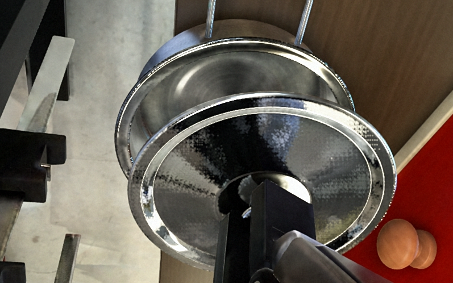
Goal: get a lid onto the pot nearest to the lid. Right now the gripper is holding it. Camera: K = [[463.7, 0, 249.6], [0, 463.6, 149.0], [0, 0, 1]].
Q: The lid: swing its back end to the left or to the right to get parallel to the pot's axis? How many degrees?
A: right, 4.7°

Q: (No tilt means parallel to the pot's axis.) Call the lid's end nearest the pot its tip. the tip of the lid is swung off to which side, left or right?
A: right
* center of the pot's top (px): (238, 147)
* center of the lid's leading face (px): (262, 197)
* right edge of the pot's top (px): (357, 125)
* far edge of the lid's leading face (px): (274, 270)
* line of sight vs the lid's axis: 48.3°
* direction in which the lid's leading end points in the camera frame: [-0.05, -0.67, 0.74]
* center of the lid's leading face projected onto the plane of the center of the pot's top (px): (251, 145)
